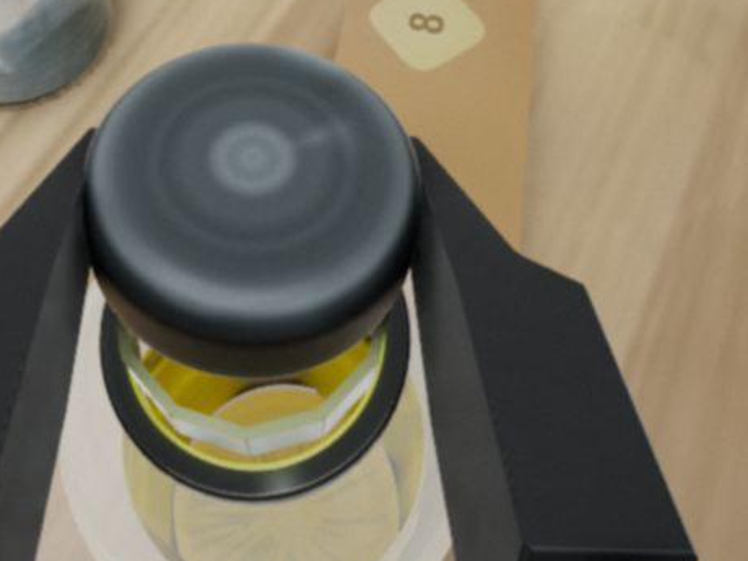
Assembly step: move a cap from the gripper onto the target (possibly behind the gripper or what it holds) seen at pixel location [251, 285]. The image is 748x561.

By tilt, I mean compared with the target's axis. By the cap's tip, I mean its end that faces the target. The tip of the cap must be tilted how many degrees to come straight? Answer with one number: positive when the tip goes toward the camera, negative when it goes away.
-7°

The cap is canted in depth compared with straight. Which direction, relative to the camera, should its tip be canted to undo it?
Away from the camera

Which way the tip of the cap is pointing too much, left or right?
It points too much to the left.

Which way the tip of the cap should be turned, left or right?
It should be turned to the right.

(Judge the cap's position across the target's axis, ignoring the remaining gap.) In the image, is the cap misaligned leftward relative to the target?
No

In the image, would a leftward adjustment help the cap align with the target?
Yes

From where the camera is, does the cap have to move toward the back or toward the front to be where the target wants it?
front
